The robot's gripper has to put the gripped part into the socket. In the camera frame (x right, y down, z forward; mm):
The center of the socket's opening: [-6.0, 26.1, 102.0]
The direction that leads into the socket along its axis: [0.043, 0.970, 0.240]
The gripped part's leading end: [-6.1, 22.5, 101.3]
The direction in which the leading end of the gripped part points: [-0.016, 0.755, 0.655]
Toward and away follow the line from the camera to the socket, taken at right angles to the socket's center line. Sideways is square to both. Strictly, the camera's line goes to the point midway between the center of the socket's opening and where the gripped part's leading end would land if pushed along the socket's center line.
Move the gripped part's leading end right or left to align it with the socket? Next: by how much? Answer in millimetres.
0 mm

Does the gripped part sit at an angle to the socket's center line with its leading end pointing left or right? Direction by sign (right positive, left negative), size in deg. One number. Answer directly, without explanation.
-1

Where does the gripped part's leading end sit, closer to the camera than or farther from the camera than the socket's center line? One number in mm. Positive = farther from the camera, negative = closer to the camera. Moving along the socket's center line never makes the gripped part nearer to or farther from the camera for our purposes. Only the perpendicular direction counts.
0

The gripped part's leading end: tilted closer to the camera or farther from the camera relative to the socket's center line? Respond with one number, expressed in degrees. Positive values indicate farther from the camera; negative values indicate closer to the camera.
+27
